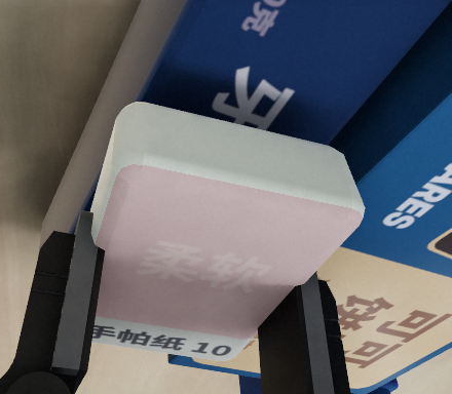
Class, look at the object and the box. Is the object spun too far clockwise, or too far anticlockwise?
anticlockwise
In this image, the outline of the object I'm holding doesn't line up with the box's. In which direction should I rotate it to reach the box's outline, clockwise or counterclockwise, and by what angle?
Clockwise, 5°.
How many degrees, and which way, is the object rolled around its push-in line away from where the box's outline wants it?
5° counterclockwise.
